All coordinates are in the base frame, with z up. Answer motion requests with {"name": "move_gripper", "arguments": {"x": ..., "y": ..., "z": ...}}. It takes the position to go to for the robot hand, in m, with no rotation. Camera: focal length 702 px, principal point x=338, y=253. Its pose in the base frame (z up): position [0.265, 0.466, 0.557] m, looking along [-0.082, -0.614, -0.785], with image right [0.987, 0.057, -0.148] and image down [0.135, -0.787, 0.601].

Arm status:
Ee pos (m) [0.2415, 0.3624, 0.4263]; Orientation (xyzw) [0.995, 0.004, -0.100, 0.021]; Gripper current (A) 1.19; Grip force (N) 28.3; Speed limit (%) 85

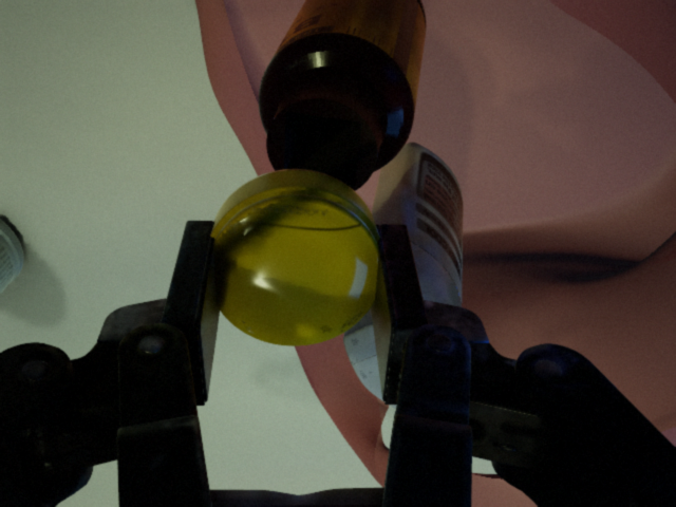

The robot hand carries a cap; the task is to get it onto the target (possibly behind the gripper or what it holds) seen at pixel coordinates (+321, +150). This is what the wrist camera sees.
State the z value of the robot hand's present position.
0.4263
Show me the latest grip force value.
28.3 N
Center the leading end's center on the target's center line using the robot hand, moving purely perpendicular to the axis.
{"name": "move_gripper", "arguments": {"x": 0.2411, "y": 0.3662, "z": 0.4263}}
